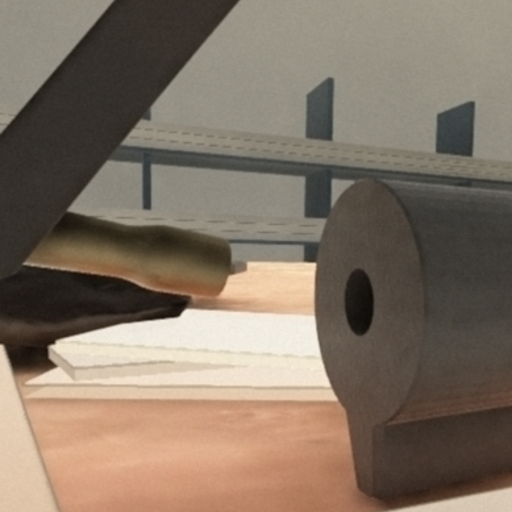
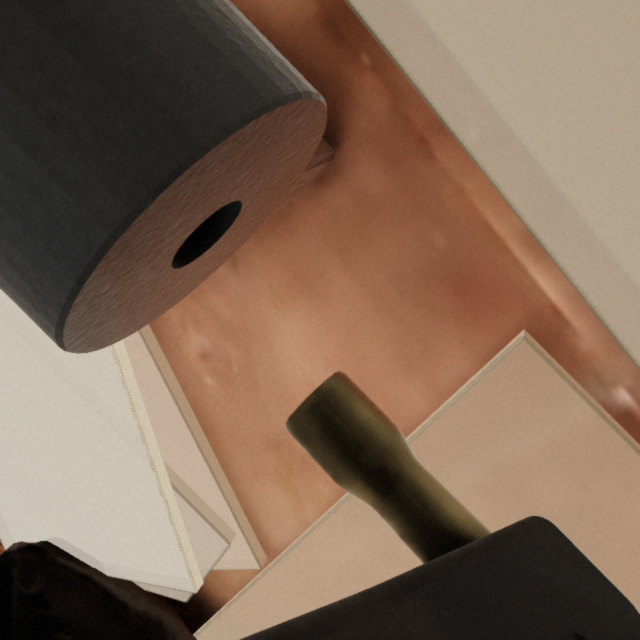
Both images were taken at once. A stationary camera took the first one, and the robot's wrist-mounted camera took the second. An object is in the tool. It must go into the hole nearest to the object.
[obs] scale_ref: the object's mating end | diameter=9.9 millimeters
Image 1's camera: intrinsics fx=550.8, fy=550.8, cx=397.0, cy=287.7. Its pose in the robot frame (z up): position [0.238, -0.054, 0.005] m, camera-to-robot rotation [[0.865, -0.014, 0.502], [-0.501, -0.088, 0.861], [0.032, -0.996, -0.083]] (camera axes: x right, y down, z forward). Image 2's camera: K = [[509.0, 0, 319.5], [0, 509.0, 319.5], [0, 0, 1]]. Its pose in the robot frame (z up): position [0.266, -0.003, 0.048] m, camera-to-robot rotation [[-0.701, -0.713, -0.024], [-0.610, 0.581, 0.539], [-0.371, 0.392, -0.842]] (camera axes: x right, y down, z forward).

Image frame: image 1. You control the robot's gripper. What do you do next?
Tilt the object's rear end 10° down in the image and 8° farther from the camera, pivoting on its leading end. Move the object 6.1 mm down in the image and 1.2 mm closer to the camera. Then push it straight in.
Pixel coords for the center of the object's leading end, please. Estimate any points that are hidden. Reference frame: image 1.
[220, 268]
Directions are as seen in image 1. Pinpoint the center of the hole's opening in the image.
[358, 302]
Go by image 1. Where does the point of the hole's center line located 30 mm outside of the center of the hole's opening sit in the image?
[183, 307]
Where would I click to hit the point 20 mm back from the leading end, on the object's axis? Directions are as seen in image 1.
[81, 243]
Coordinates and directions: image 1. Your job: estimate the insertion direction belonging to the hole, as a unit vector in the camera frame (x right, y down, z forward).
[0.86, -0.01, 0.50]
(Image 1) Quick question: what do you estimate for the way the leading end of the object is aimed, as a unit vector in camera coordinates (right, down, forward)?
[0.77, 0.15, 0.62]
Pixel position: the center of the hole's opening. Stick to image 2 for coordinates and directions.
[207, 235]
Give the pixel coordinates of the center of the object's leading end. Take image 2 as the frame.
[311, 396]
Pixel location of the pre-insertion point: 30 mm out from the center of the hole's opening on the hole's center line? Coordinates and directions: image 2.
[368, 399]
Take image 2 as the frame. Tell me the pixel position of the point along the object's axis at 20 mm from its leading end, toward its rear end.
[431, 521]
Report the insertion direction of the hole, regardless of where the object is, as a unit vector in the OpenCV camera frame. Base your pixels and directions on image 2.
[-0.70, -0.71, -0.02]
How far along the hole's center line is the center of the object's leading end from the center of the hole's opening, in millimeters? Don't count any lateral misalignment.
24.0 mm
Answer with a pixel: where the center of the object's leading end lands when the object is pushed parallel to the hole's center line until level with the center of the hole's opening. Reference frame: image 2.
[173, 257]
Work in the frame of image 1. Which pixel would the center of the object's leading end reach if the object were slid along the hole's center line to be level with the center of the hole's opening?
[355, 269]
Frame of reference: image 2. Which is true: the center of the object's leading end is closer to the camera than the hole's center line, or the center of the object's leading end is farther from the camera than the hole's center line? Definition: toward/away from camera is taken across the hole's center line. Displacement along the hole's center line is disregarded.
Closer
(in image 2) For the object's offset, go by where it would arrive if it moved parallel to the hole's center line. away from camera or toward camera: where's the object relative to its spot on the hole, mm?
toward camera, 3.7 mm
